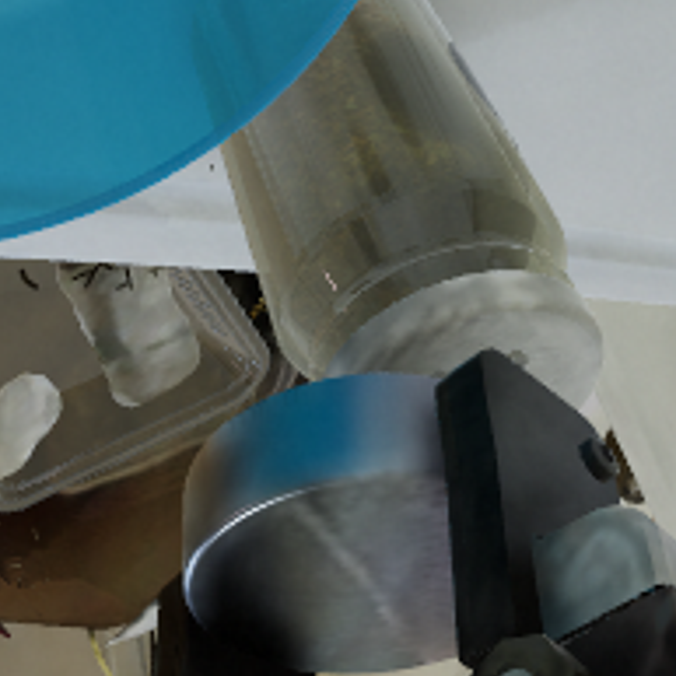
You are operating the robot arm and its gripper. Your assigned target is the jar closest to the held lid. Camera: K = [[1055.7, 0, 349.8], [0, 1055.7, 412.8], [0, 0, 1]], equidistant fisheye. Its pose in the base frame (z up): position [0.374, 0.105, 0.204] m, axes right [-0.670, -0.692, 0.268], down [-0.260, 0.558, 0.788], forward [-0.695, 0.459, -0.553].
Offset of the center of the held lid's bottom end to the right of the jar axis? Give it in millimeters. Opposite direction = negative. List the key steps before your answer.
Leading end at [366, 493], jar at [471, 405]
Gap along the axis ≈ 7.9 mm
Pushed straight on, it lands at [348, 441]
Its miss has a component of 127.1 px to the left
Scale that way ≈ 7.84 px/mm
Offset = 127.1 / 7.84 = 16.2 mm
Answer: -16.2
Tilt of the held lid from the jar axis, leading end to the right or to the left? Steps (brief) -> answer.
Leading end at [366, 493]
10 mm back along its center line: [373, 561]
If it were straight, that would be at [389, 562]
The difference has a component of 13.7 px to the left
At about 8.46 px/mm, that's 13.7 / 8.46 = 1.6 mm
Its back end leans asin(1.6 / 10) = 9° that way, so its leading end points to the right
Answer: right
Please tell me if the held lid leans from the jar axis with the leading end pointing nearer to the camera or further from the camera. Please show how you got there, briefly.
If it were straight, the held lid would be seen about 61° from end-on
It's seen about 54° from end-on
Its back end leans 61 - 54 = 7° nearer to the camera, so its leading end points further from the camera
Answer: further
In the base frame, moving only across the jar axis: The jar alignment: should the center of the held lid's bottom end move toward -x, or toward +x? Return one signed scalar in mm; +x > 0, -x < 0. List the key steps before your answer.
Move to the right ≈ 16.2 mm, along [-0.50, -0.87, 0.00]
Move further from the camera ≈ 2.3 mm, along [-0.87, 0.50, 0.00]
x: 16.2 × -0.5 + 2.3 × -0.87 = -10.1 mm
Answer: -10.1
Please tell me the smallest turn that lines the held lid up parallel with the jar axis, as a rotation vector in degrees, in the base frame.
[4, -12, 0]
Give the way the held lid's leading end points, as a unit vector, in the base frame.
[-0.20, -0.07, -0.98]
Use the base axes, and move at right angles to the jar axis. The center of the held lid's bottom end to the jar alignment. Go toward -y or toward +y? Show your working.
Move to the right ≈ 16.2 mm, along [-0.50, -0.87, 0.00]
Move further from the camera ≈ 2.3 mm, along [-0.87, 0.50, 0.00]
y: 16.2 × -0.87 + 2.3 × 0.5 = -12.9 mm
Answer: -y
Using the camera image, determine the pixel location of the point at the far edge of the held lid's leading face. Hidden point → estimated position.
[403, 581]
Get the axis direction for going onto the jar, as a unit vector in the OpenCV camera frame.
[-0.27, -0.79, 0.55]
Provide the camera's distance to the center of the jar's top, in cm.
13.6 cm
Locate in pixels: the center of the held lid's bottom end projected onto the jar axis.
[491, 455]
